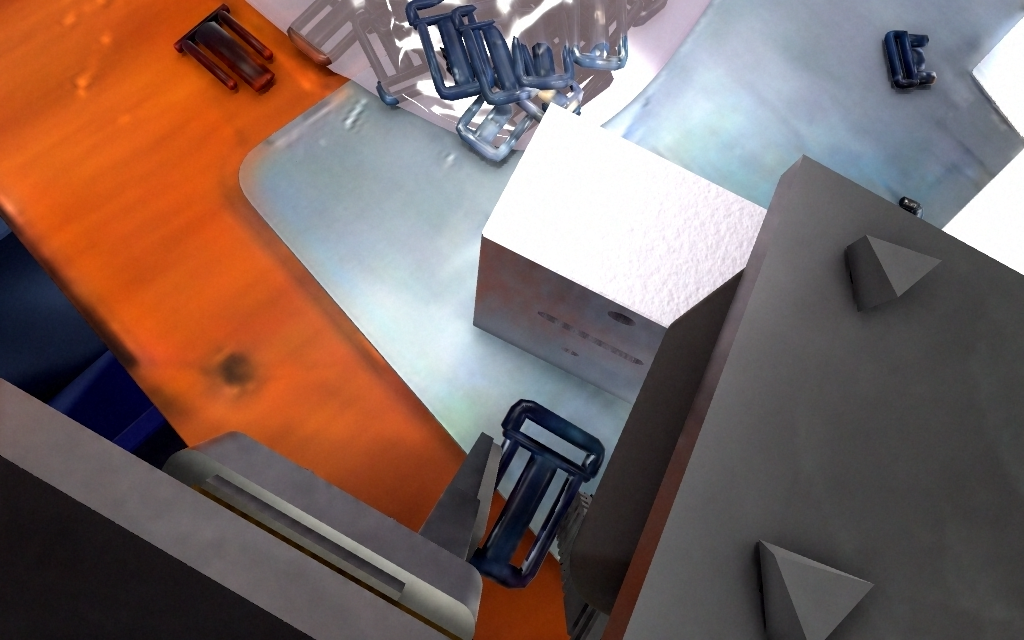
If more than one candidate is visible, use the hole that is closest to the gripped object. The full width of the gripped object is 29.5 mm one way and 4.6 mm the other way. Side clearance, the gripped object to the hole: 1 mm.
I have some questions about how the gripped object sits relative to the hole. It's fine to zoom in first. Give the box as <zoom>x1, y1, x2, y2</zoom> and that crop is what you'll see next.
<zoom>370, 220, 760, 610</zoom>
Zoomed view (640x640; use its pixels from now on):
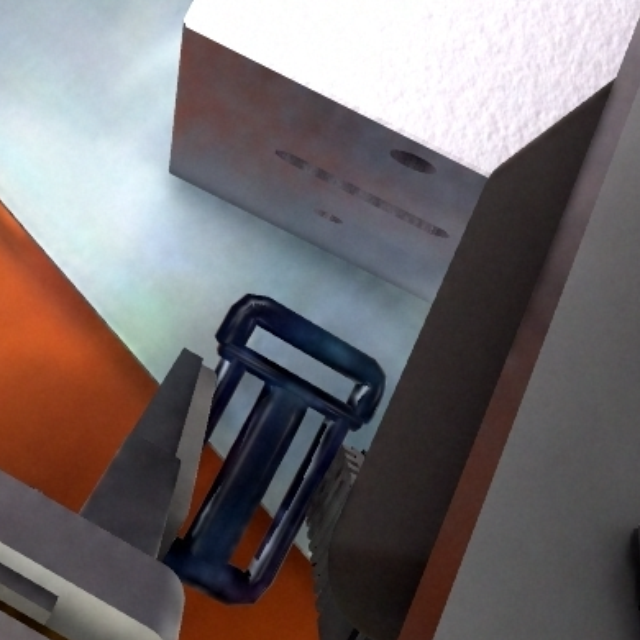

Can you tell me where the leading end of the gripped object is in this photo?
(321, 327)

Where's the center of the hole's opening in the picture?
(361, 194)

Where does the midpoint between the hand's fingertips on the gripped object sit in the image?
(263, 439)

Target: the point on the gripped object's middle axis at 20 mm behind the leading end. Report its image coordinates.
(261, 441)

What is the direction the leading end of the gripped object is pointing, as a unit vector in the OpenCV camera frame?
[0.49, -0.85, 0.19]

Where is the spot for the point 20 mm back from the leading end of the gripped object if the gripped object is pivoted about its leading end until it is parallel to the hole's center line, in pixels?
(267, 444)

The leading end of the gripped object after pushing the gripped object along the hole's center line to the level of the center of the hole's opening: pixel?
(376, 207)

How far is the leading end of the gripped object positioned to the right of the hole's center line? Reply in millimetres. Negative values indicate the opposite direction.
3.0

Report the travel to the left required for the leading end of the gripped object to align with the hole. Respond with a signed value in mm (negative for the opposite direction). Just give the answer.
3.0

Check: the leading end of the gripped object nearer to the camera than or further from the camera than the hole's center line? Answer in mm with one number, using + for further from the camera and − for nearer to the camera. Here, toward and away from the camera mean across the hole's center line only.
4.1

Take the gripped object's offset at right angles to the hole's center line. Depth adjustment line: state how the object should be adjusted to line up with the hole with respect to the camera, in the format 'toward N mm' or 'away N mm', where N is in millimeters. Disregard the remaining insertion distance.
toward 4.1 mm

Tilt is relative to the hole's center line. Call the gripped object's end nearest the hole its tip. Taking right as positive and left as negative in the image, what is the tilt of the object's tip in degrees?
3.1°

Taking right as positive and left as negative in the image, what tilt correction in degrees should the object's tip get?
-3.1°

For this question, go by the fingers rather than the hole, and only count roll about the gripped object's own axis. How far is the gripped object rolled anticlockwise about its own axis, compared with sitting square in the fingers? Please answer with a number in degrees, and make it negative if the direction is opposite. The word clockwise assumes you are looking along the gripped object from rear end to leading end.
-11.5

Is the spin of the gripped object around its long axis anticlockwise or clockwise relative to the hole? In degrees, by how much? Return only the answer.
Clockwise, 11.0 deg
